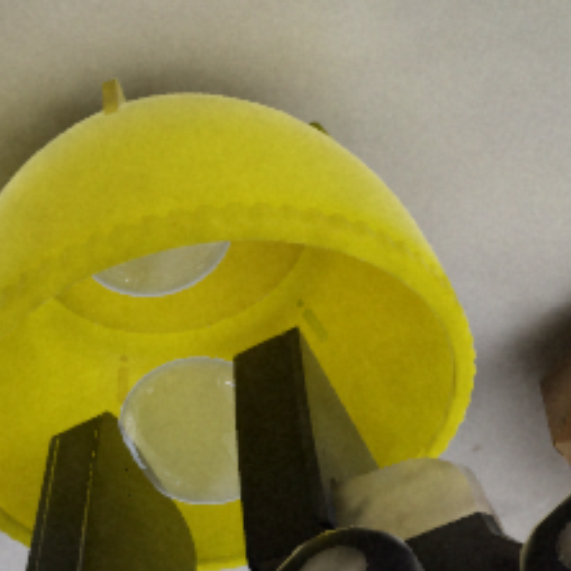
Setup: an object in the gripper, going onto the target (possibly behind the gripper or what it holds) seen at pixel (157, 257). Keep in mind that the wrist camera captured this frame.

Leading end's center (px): [201, 419]
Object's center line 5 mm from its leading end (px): [204, 446]
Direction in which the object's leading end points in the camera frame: [-0.05, -0.63, 0.78]
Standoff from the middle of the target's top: 19.0 mm
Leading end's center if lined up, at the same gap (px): [178, 373]
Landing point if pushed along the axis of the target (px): [178, 304]
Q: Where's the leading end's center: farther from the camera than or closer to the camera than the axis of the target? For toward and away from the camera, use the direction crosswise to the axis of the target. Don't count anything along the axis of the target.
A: Farther
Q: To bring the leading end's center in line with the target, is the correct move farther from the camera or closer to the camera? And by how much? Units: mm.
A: Closer, 8.4 mm
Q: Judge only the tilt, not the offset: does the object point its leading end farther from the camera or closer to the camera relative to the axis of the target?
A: Farther
